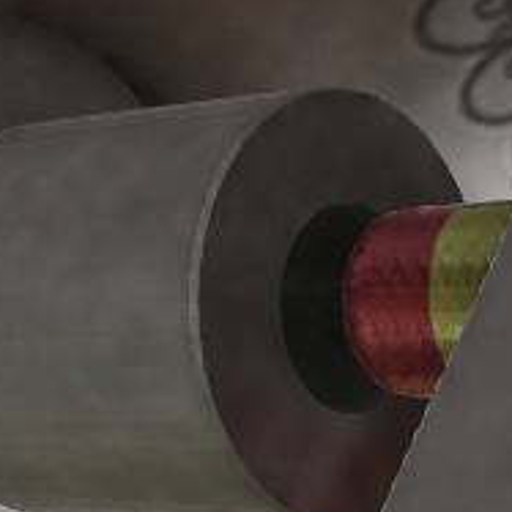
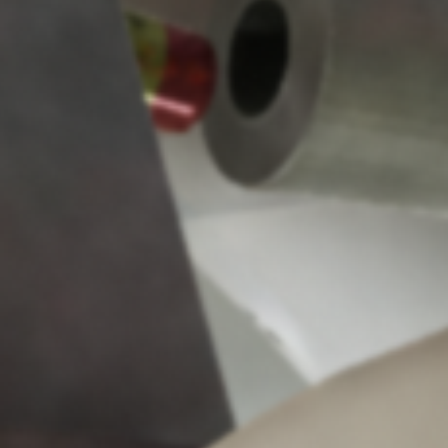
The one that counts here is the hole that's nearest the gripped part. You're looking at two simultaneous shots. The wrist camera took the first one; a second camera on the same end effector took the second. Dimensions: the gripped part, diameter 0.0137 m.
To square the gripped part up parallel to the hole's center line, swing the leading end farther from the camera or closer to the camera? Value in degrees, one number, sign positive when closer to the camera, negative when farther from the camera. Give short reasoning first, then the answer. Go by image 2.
If it were straight, the gripped part would be seen about 64° from end-on
It's seen about 64° from end-on
Its back end leans 64 - 64 = 0°
So: 0

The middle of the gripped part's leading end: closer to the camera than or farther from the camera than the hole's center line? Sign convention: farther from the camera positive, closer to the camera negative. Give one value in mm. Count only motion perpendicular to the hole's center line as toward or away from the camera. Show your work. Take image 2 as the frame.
Image 2: leading end at [203, 88], hole at [257, 55]
Image 1: leading end at [373, 304], hole at [351, 307]
Let g be the gap along the axis, d the offset away from image 2's camera, and s the offset downward in image 2
s ≈ 5.4 mm
In image 2 it looks 6.2 mm out along the axis: 0.88 g + 0.48 d - 0.01 s = 6.2
In image 1 it looks -0.2 mm across the axis (down is positive): -1.0 d + 0.1 s = -0.2
Solving: g = 6.7 mm, d = 0.7 mm
So: +0.7

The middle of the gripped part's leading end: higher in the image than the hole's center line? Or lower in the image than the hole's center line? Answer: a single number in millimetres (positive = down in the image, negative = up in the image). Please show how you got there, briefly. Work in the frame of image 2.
Leading end at [203, 88], hole at [257, 55]
Gap along the axis ≈ 6.8 mm
Pushed straight in, it lands at [248, 95]
Its miss has a component of 40.7 px down in the image
Scale that way ≈ 7.57 px/mm
Offset = 40.7 / 7.57 = 5.4 mm
So: +5.4

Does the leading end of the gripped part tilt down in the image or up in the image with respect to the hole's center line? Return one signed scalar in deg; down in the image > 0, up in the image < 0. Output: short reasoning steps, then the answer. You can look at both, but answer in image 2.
Leading end at [203, 88]
10 mm back along its center line: [136, 68]
If it were straight, that would be at [134, 76]
The difference has a component of 8.2 px up in the image
At about 7.89 px/mm, that's 8.2 / 7.89 = 1.0 mm
Its back end leans asin(1.0 / 10) = 6° that way, so its leading end points down in the image
So: +6
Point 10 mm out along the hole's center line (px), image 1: [454, 304]
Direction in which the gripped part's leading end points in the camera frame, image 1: [-0.77, 0.08, 0.63]
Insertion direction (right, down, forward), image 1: [-0.70, 0.06, 0.71]
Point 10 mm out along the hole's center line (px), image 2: [190, 43]
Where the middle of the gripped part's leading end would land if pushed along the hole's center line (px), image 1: [305, 307]

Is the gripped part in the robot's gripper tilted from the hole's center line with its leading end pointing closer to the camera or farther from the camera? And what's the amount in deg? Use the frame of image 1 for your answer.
6° closer

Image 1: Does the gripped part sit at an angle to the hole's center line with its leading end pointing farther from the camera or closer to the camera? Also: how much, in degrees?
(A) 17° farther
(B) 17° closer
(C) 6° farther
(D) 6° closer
D
